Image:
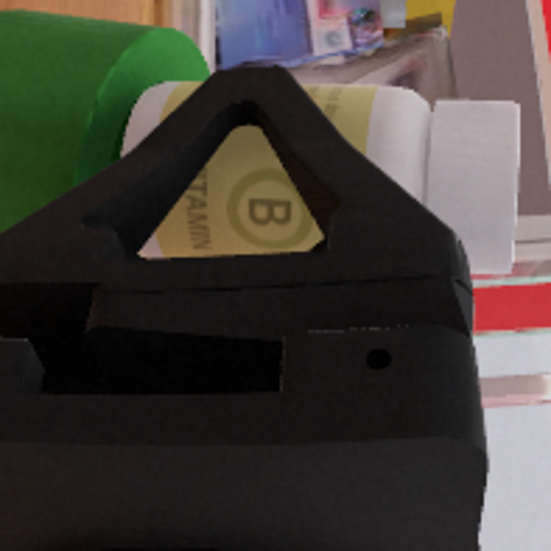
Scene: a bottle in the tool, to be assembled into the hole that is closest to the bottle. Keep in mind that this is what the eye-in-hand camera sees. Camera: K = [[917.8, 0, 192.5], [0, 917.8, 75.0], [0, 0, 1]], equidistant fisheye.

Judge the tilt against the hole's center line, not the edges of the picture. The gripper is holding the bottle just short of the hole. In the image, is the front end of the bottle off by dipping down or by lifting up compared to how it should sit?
down
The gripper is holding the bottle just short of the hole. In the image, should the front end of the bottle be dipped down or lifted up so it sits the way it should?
up
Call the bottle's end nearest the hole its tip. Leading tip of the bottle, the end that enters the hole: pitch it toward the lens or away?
Away
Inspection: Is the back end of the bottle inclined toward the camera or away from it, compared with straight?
The back end is inclined 5.8° away from the camera.
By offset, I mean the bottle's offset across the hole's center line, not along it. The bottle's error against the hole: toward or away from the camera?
Toward
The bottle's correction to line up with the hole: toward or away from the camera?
Away
